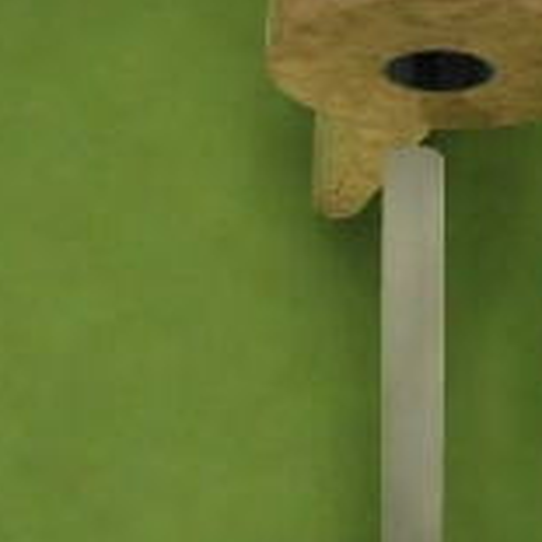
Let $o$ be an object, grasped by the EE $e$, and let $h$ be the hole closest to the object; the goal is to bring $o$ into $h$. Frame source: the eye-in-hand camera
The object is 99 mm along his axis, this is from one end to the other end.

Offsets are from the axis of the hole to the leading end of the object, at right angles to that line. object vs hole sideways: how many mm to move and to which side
1.7 mm, right

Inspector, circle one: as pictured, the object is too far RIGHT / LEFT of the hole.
Left

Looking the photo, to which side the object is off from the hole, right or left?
Left

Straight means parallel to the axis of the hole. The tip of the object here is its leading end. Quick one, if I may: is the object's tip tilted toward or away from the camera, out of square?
Toward

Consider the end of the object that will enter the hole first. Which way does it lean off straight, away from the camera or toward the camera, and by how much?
Toward the camera, 4.6°

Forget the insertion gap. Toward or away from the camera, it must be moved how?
Toward the camera
